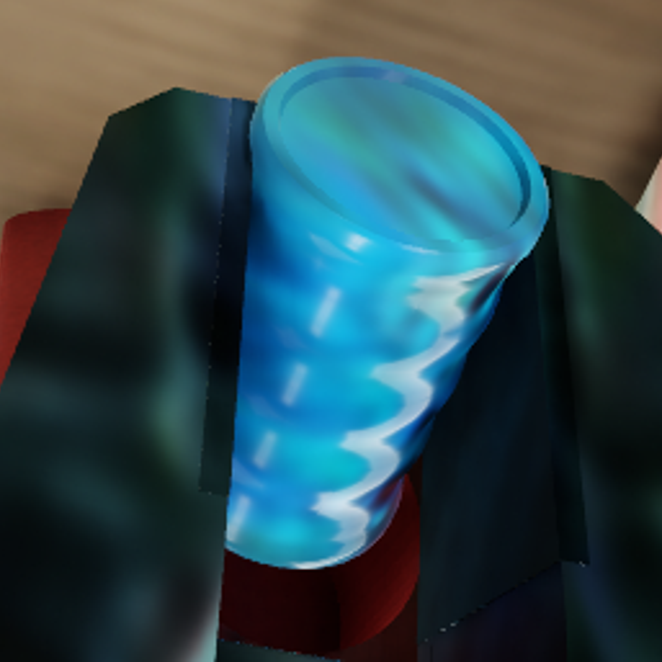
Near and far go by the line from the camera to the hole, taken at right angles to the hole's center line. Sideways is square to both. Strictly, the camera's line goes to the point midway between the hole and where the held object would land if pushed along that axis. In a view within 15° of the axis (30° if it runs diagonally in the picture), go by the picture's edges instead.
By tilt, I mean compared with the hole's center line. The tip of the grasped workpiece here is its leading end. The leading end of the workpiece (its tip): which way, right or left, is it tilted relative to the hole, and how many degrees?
Right, 7.1°

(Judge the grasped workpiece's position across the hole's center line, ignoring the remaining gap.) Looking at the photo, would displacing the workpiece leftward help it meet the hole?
No

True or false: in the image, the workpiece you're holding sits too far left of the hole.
True

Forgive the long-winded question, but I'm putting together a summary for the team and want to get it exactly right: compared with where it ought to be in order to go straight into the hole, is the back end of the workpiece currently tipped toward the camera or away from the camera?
Away

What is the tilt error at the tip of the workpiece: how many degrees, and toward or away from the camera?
8.7° toward the camera

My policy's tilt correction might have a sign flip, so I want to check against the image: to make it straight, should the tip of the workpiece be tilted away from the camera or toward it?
The tip should be tilted away from the camera.
